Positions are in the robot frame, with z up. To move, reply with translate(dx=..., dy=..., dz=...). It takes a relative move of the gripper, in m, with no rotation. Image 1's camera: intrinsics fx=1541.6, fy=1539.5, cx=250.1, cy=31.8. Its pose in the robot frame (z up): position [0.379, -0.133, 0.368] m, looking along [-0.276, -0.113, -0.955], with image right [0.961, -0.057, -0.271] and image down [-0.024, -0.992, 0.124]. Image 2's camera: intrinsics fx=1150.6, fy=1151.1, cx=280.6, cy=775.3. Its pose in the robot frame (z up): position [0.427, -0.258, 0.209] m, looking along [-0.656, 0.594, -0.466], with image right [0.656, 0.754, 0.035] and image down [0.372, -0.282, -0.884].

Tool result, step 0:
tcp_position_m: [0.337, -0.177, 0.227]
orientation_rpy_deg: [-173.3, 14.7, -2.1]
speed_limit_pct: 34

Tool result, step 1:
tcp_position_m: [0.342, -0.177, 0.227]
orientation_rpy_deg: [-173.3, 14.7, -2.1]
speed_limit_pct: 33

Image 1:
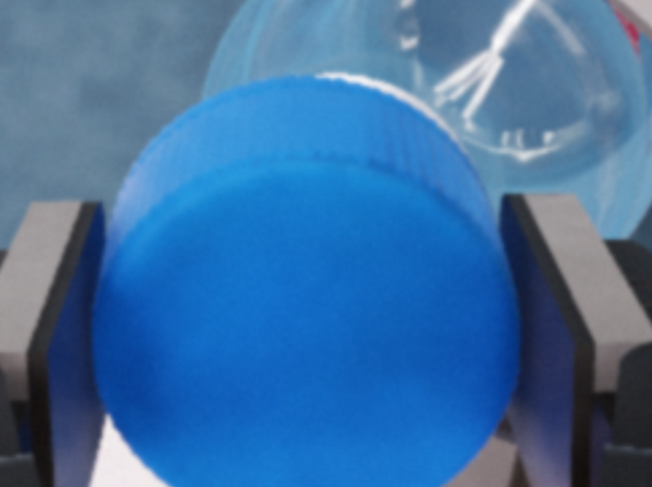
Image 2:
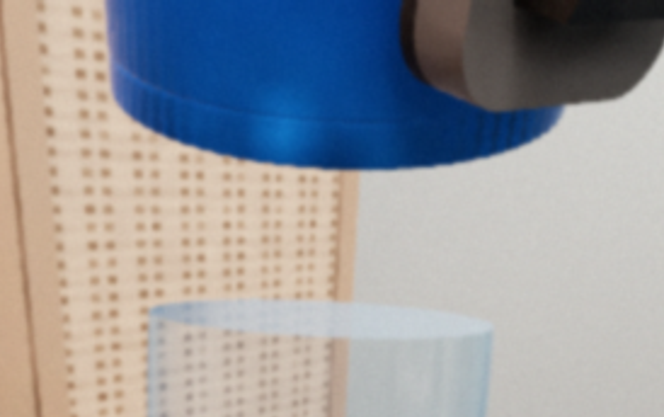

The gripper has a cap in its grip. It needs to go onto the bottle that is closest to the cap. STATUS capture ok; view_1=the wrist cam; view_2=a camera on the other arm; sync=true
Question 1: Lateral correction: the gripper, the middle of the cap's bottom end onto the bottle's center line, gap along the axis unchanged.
translate(dx=0.000, dy=-0.001, dz=0.000)

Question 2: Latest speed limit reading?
33%
